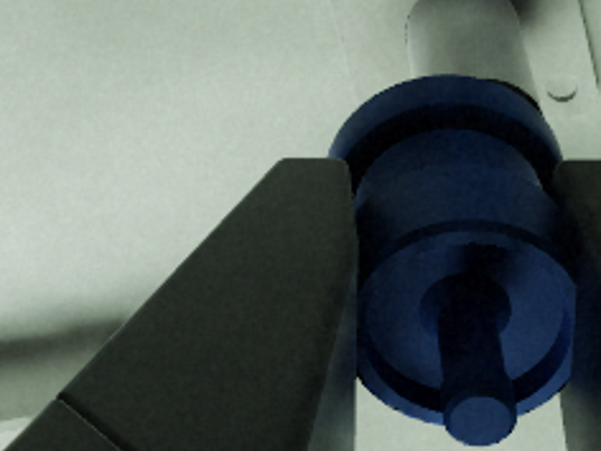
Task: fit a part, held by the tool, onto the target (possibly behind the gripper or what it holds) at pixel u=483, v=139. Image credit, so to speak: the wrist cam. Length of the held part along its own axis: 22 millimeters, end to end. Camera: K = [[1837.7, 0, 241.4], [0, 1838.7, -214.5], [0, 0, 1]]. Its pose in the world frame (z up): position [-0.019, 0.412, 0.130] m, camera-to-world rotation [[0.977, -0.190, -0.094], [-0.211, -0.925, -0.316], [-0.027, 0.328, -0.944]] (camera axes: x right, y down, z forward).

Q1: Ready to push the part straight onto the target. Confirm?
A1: No. Move the part 3 mm to the right and 2 mm away from the viewer. Then slide it straight on.
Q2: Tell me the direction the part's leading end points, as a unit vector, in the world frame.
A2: [0.00, 0.03, -1.00]
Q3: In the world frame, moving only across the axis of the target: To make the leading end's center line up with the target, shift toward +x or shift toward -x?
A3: +x
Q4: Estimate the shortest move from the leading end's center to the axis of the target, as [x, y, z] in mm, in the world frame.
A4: [2.8, -1.9, 0.0]
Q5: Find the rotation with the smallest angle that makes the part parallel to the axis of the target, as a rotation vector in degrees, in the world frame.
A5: [-2, 0, 0]
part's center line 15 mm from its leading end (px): x=464, y=327
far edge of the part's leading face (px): x=460, y=274
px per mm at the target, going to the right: 15.4
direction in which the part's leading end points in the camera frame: [0.02, -0.35, 0.94]
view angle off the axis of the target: 30.5°
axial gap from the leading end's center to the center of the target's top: 6 mm
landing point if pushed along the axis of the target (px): x=435, y=122
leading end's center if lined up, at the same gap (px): x=493, y=193
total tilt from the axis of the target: 1.5°
